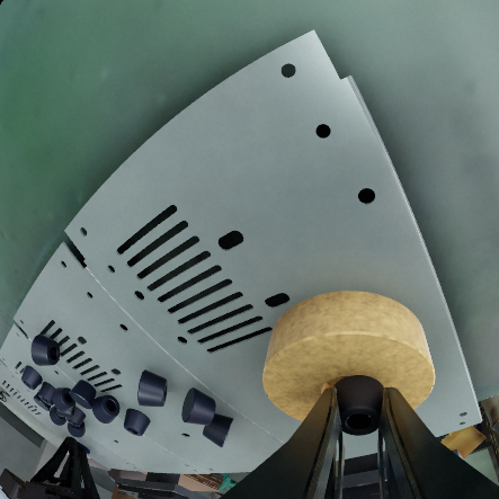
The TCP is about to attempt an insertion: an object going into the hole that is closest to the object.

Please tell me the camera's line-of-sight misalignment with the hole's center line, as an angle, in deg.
57

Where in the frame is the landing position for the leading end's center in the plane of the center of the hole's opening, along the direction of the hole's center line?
(357, 386)

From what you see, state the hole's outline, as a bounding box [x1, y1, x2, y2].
[321, 375, 377, 406]

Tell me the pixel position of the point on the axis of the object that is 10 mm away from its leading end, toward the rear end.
(358, 416)

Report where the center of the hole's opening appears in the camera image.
(349, 392)

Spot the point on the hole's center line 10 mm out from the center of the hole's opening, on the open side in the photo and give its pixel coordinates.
(350, 416)

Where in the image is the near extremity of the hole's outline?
(348, 375)

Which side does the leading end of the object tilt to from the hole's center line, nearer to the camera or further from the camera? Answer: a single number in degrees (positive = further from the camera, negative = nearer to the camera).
13

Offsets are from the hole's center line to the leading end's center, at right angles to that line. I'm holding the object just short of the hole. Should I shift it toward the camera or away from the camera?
I should shift it away from the camera.

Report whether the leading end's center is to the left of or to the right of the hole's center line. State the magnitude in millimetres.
2.9 mm right

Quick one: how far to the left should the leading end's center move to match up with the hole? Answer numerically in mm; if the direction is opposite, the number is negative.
2.9

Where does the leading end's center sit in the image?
(358, 394)

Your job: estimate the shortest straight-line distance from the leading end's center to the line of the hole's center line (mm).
4.2

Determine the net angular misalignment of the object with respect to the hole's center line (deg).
13
